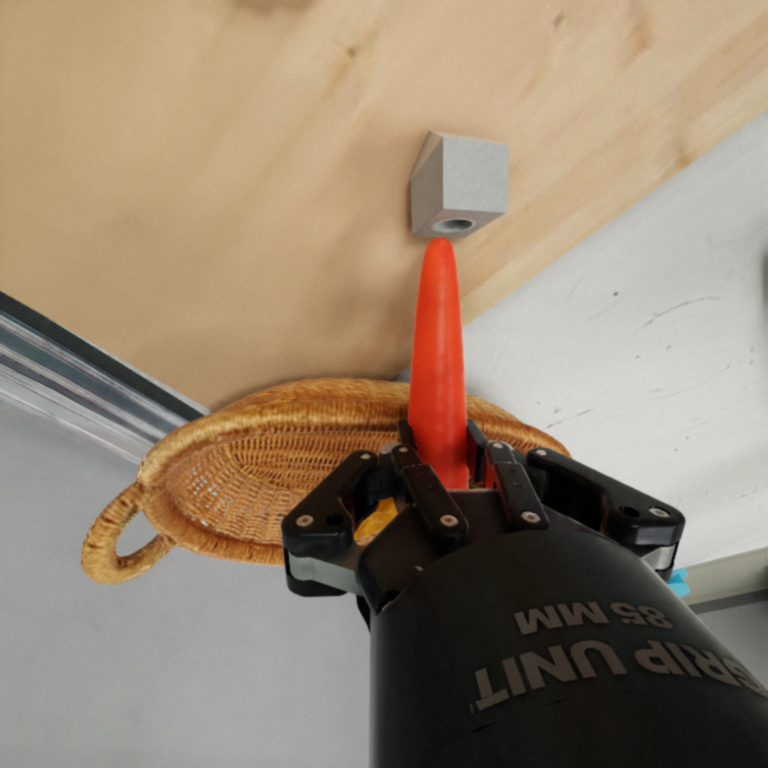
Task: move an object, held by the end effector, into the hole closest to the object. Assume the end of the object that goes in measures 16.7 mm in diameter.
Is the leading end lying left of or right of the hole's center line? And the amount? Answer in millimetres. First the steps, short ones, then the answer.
Leading end at x=439, y=237, hole at x=453, y=225
Gap along the axis ≈ 5.8 mm
Pushed straight in, it lands at x=439, y=225
Its miss has a component of 14.2 px left
Scale that way ≈ 1.98 px/mm
Offset = 14.2 / 1.98 = 7.2 mm
Answer: left, 7.2 mm
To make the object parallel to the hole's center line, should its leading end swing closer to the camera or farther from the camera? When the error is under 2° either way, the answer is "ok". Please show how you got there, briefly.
If it were straight, the object would be seen about 75° from end-on
It's seen about 82° from end-on
Its back end leans 82 - 75 = 7° farther from the camera, so its leading end points closer to the camera
Answer: farther
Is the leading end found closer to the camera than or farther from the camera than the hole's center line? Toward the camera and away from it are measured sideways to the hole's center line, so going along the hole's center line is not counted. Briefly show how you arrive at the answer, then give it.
Leading end at x=439, y=237, hole at x=453, y=225
Gap along the axis ≈ 5.8 mm
Pushed straight in, it lands at x=439, y=225
Its miss has a component of 1.7 px closer to the camera
Scale that way ≈ 0.61 px/mm
Offset = 1.7 / 0.61 = 2.8 mm
Answer: closer
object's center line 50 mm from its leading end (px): x=440, y=334
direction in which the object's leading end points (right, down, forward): [-0.05, -0.96, -0.26]
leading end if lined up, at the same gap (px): x=453, y=237
